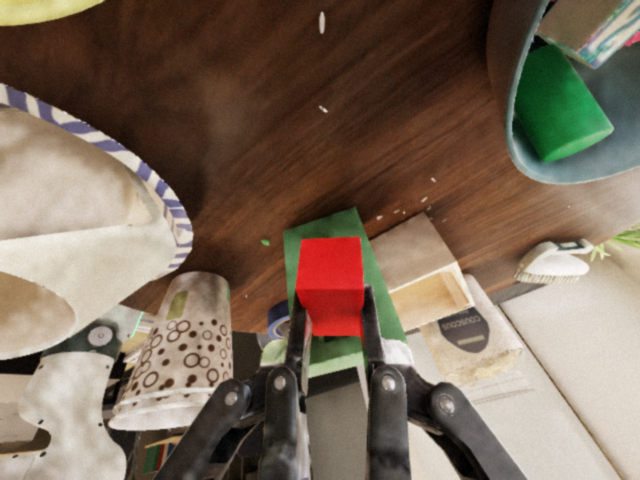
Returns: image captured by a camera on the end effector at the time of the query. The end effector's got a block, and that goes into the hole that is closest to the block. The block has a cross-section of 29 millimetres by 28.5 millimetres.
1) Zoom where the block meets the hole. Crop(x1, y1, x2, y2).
crop(240, 240, 390, 390)
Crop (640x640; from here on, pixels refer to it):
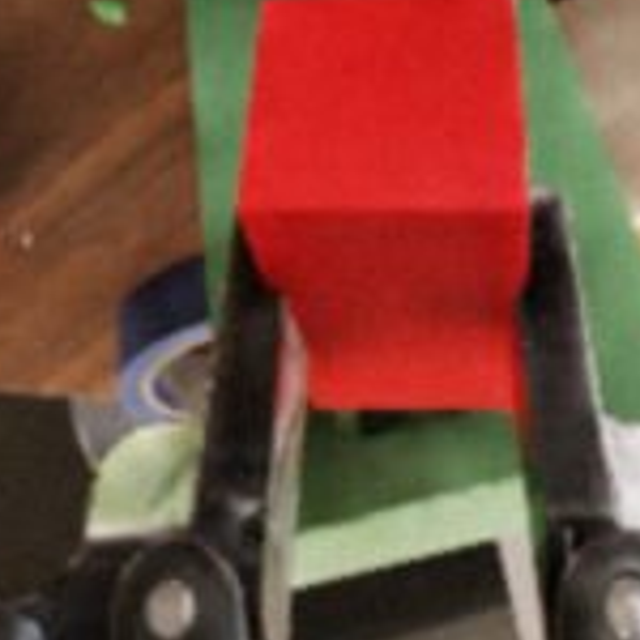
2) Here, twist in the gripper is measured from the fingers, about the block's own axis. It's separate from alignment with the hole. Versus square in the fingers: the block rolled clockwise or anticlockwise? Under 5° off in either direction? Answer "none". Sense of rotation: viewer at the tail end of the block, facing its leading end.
none
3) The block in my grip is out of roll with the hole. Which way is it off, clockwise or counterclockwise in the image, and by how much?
Clockwise, by 12°.
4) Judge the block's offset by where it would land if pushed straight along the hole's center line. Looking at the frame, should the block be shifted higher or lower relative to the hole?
Higher
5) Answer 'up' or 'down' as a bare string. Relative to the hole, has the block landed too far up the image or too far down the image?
down
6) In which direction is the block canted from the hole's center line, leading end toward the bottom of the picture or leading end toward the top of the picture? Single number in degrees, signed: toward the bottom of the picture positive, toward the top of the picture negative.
1
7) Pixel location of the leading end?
(415, 313)
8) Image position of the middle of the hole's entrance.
(424, 309)
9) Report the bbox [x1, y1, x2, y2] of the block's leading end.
[313, 226, 519, 412]
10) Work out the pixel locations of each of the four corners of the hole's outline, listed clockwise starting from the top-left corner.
(309, 244), (500, 187), (559, 385), (339, 445)
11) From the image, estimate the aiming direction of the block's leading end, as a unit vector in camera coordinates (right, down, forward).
[0.11, 0.64, 0.76]
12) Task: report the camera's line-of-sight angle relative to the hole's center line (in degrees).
25
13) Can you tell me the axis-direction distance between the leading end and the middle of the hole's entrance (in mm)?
9.4
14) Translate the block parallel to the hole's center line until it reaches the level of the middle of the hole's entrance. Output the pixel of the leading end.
(429, 335)
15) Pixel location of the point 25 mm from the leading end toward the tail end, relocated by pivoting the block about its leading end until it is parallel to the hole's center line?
(369, 244)
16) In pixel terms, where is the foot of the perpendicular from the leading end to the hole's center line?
(409, 286)
